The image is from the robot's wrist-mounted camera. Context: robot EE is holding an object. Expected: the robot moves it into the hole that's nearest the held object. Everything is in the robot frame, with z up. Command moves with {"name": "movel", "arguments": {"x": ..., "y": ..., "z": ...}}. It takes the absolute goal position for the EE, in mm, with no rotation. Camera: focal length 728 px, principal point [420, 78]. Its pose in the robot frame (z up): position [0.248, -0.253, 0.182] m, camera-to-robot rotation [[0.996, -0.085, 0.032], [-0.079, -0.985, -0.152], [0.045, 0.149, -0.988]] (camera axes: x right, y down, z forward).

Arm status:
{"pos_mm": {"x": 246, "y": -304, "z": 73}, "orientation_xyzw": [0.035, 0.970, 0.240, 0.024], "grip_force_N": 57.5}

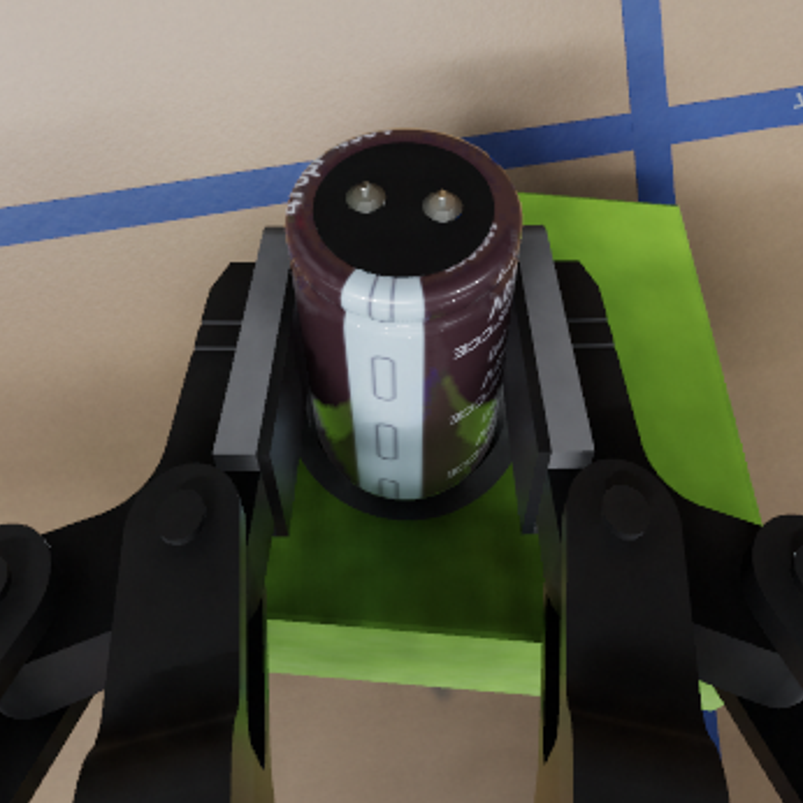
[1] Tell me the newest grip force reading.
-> 57.5 N
